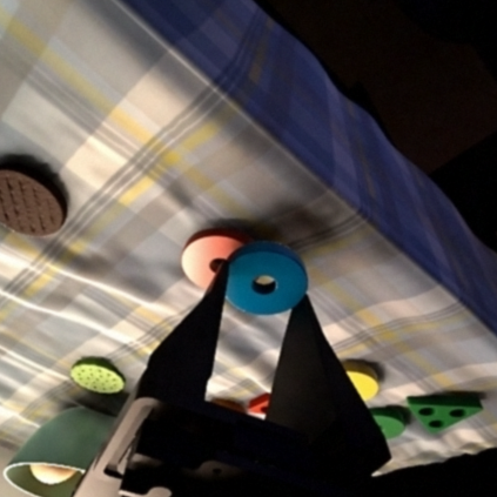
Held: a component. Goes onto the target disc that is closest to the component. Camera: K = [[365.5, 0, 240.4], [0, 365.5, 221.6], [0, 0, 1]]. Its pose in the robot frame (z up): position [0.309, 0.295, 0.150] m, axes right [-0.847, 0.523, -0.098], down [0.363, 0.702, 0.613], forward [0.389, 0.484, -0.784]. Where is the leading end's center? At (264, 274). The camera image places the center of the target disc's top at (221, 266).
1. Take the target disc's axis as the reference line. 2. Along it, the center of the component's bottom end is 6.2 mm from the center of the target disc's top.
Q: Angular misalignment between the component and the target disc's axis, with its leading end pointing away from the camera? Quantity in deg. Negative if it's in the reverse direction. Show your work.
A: Leading end at (264, 274)
10 mm back along its center line: (264, 287)
If it were straight, that would be at (263, 288)
The difference has a component of 1.1 px towards the camera
At about 1.33 px/mm, that's 1.1 / 1.33 = 0.8 mm
Its back end leans asin(0.8 / 10) = 5° that way, so its leading end points away from the camera
Answer: +5
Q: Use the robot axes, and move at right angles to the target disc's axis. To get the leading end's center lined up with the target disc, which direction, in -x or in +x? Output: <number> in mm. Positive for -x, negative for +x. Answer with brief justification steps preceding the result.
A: Move right ≈ -23.8 mm, along [-0.80, 0.60, 0.00]
Move away from the camera ≈ 4.7 mm, along [0.60, 0.80, 0.00]
x: -23.8 × -0.8 + 4.7 × 0.6 = 21.9 mm
Answer: -21.9
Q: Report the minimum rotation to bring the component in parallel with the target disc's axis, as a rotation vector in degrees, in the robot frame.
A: [-3, 4, 0]
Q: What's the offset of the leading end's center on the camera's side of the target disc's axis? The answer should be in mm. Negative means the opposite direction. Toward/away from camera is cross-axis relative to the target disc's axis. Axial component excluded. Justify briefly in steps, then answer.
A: Leading end at (264, 274), target disc at (221, 266)
Gap along the axis ≈ 6.2 mm
Pushed straight on, it lands at (264, 266)
Its miss has a component of 6.0 px towards the camera
Scale that way ≈ 1.29 px/mm
Offset = 6.0 / 1.29 = 4.7 mm
Answer: +4.7
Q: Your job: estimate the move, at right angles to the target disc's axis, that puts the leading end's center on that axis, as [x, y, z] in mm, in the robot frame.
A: [21.8, -10.5, 0.0]
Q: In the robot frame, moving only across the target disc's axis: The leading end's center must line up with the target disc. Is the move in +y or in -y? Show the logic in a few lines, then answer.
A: Move right ≈ -23.8 mm, along [-0.80, 0.60, 0.00]
Move away from the camera ≈ 4.7 mm, along [0.60, 0.80, 0.00]
y: -23.8 × 0.6 + 4.7 × 0.8 = -10.5 mm
Answer: -y
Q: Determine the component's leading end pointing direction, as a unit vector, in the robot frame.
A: [0.08, 0.05, -1.00]
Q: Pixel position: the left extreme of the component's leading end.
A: (222, 269)
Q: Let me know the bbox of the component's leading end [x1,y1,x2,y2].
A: [222, 240, 306, 304]
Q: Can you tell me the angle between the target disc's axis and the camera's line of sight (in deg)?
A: 46
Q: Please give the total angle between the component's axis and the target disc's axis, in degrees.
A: 5
